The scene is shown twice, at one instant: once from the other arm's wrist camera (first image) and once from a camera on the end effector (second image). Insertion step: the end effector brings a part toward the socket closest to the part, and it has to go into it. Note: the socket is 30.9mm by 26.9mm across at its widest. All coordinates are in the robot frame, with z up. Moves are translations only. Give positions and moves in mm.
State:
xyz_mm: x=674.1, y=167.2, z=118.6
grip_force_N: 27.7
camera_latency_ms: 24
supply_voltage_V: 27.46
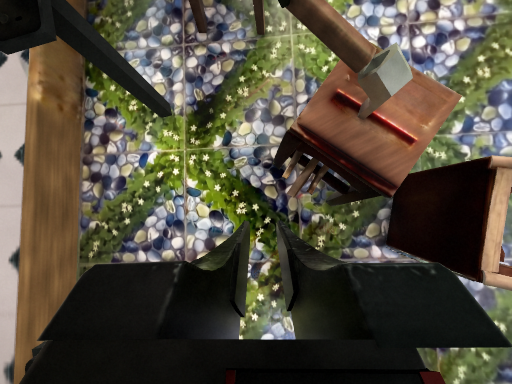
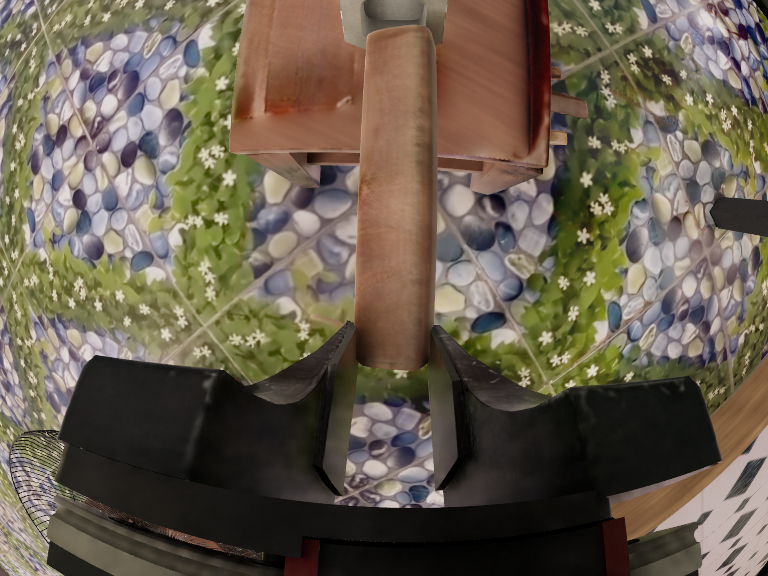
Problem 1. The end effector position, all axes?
x=674.1, y=167.2, z=118.6
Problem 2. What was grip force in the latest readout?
27.7 N
